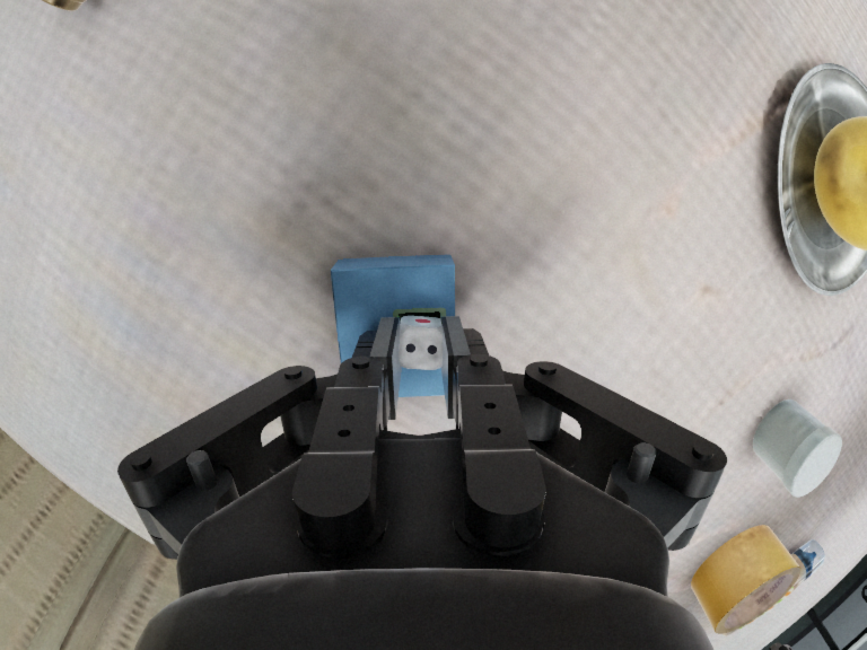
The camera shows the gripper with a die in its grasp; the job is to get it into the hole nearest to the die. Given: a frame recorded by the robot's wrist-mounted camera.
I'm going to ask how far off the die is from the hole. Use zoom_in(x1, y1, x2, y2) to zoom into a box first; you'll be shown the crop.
zoom_in(350, 290, 470, 410)
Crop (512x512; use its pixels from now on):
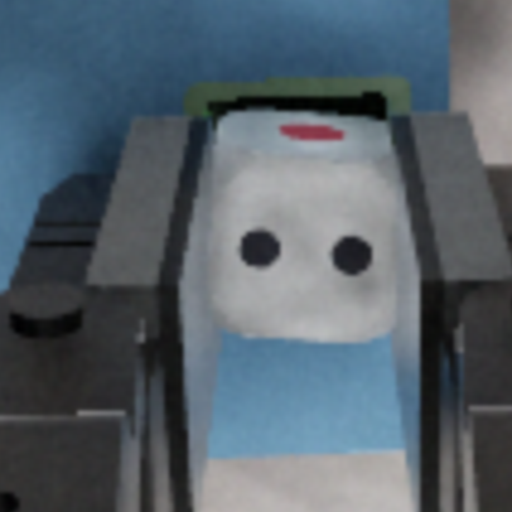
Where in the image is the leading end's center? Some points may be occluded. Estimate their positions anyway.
(303, 197)
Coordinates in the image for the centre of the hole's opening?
(301, 183)
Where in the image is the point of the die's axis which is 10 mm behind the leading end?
(304, 232)
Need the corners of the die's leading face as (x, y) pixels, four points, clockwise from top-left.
(219, 103), (401, 117), (384, 287), (207, 275)
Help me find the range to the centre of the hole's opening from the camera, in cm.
16.6 cm
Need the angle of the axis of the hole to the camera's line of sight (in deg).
22
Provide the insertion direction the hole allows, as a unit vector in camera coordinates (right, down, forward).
[-0.05, -0.36, 0.93]
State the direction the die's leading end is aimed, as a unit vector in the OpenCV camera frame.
[-0.04, -0.27, 0.96]
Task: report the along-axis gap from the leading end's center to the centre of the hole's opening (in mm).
3.2
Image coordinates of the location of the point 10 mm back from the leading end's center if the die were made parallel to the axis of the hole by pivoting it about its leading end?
(305, 243)
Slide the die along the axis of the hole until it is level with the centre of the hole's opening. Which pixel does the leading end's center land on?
(302, 184)
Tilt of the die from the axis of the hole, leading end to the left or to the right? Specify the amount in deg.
0°
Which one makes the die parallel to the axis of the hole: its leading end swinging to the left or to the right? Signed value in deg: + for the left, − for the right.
0
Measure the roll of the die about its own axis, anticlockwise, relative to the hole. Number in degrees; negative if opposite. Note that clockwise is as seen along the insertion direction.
-7
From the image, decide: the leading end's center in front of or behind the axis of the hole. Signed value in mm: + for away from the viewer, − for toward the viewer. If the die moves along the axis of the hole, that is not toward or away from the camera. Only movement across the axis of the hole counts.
0.0
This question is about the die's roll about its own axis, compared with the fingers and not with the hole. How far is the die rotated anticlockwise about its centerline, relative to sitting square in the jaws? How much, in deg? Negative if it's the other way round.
-6
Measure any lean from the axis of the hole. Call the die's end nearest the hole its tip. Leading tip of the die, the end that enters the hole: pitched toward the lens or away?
Away
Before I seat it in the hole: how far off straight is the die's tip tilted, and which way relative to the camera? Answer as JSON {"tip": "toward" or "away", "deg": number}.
{"tip": "away", "deg": 6}
